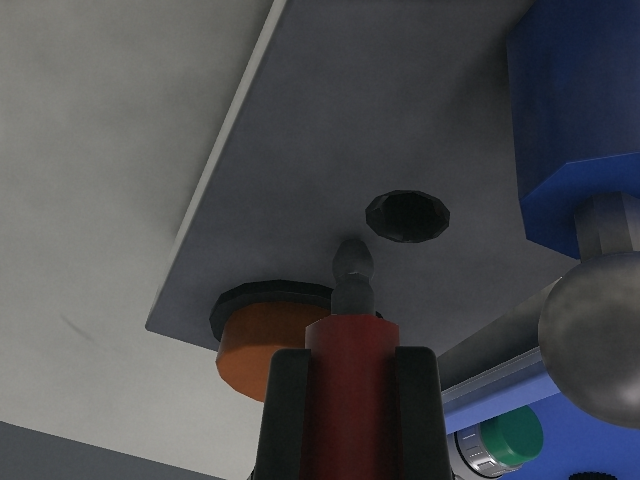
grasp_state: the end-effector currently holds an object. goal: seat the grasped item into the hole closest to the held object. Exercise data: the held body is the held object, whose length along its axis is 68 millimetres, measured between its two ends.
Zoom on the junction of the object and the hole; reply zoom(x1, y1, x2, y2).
zoom(230, 130, 510, 410)
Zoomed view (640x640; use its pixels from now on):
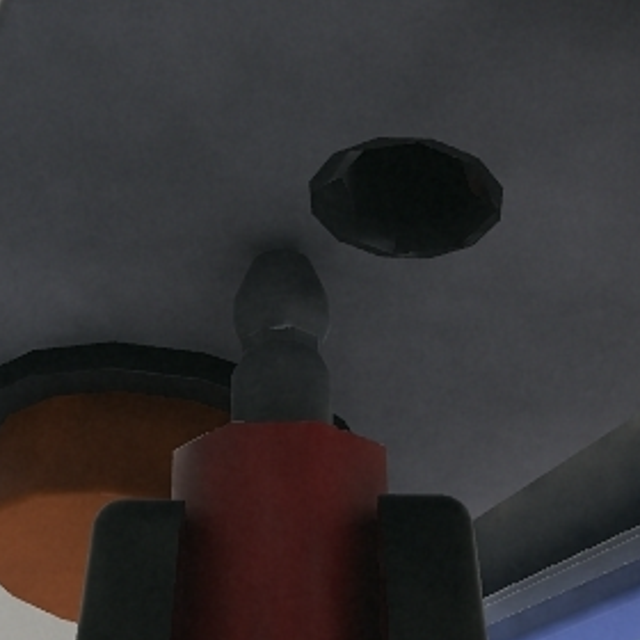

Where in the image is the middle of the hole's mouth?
[405, 201]

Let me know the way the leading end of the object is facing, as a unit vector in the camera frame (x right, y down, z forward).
[0.03, -0.85, 0.52]

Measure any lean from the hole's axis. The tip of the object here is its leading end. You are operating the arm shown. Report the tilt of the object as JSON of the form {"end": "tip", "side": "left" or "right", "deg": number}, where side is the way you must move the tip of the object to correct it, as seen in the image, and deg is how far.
{"end": "tip", "side": "right", "deg": 6}

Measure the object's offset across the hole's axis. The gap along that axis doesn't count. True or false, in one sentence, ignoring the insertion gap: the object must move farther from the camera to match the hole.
False, it must not move farther from the camera.

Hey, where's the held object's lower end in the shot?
[281, 262]

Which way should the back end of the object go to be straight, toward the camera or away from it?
Toward the camera, by 5°.

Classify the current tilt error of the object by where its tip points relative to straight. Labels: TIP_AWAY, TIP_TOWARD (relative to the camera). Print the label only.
TIP_TOWARD

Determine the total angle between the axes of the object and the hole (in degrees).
8°
